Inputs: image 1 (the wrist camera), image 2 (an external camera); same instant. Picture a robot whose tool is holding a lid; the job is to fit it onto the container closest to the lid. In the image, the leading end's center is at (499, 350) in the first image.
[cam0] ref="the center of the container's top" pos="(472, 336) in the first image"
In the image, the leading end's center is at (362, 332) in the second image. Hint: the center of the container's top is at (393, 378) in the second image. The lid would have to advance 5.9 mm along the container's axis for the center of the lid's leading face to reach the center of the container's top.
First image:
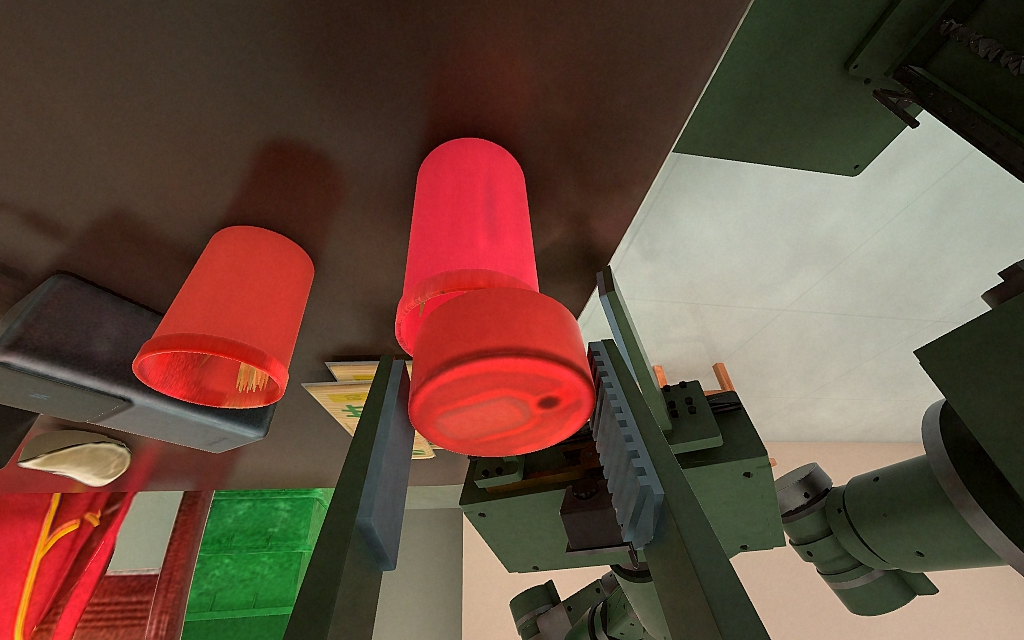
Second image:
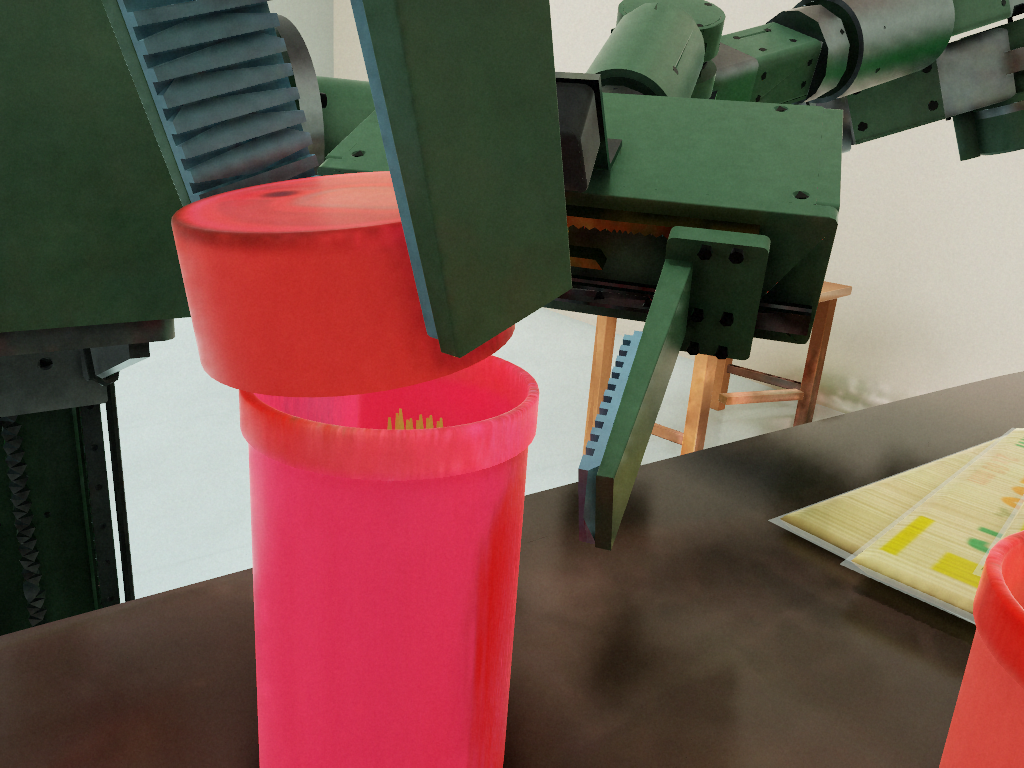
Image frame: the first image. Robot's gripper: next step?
Tilt the lid's tail end 9° farther from the camera, pivoting on its leading end. Shift the lid 0.0082 m left and 0.0005 m farther from the camera. Then slide it straight on.
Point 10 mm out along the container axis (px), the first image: (472, 364)
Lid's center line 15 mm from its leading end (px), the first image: (502, 391)
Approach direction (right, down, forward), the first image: [-0.06, -0.81, 0.58]
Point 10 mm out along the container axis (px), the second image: (395, 318)
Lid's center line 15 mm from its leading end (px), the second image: (349, 243)
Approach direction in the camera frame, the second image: [-0.07, 0.95, 0.31]
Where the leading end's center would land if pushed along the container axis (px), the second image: (362, 365)
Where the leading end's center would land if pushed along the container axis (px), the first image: (498, 334)
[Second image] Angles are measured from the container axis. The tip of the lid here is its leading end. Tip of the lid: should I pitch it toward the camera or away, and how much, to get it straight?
Toward, 5°
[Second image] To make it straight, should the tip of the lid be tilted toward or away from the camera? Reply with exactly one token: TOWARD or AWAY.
TOWARD
